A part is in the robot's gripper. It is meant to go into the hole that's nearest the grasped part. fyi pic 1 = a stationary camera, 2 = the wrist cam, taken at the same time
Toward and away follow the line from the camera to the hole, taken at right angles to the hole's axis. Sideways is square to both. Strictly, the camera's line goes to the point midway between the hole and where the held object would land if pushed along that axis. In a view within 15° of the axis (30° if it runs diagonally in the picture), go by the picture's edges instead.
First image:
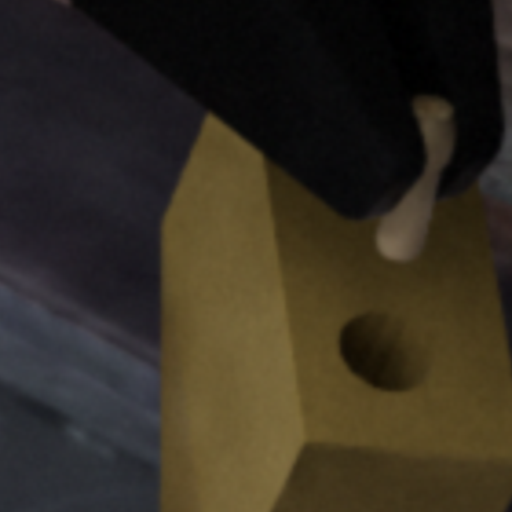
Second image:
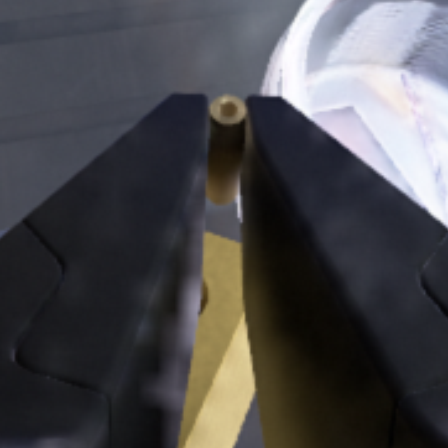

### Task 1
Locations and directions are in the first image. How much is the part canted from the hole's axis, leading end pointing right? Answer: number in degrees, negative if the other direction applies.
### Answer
+10

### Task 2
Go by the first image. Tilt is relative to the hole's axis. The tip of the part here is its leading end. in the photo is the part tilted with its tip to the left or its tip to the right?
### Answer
right

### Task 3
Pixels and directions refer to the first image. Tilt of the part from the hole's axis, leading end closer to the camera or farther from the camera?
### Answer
closer

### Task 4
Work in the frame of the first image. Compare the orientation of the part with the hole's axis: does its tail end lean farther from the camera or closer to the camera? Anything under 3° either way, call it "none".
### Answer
farther

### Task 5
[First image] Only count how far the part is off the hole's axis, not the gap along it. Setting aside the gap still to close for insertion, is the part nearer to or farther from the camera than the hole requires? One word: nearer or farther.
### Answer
nearer

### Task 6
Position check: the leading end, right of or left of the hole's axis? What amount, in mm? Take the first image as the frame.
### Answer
left, 3 mm

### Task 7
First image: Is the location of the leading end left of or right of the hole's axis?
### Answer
left

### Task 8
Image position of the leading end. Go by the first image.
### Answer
[398, 248]

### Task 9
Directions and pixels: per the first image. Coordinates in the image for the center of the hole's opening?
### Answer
[386, 352]

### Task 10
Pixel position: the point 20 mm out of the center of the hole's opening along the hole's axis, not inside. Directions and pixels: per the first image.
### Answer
[453, 214]

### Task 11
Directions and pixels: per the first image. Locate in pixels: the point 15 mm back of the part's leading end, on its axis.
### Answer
[430, 112]

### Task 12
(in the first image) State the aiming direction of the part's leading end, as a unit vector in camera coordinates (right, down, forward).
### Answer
[-0.17, 0.76, 0.63]

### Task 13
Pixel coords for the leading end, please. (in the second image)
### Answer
[221, 191]

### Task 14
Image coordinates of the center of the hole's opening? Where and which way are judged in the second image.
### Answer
[172, 294]

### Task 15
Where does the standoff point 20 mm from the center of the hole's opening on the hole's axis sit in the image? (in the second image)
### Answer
[178, 173]

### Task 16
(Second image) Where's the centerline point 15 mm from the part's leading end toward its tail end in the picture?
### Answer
[227, 112]

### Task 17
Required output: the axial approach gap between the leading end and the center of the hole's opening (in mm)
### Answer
17 mm

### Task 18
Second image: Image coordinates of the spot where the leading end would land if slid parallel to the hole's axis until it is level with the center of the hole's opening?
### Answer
[213, 293]

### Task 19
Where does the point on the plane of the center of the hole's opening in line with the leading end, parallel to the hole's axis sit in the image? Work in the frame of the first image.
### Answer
[341, 367]

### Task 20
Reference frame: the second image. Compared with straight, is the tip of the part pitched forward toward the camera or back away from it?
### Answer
The tip is pitched back away from the camera.

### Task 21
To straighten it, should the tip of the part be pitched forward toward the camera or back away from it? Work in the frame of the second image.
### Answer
The tip should be pitched forward toward the camera.
